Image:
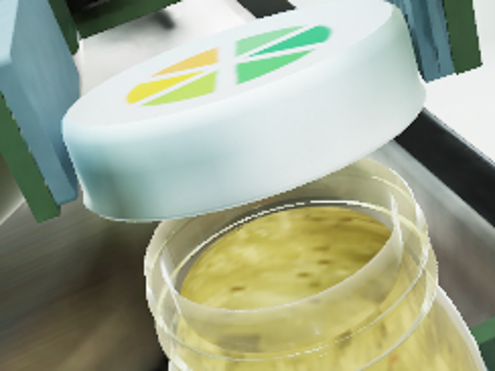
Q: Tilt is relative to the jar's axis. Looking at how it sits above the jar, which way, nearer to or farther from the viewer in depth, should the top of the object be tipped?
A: Toward the viewer

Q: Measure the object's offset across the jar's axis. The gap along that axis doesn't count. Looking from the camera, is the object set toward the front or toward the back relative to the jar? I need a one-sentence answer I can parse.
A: It is set toward the front.

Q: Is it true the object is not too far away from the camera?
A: Yes
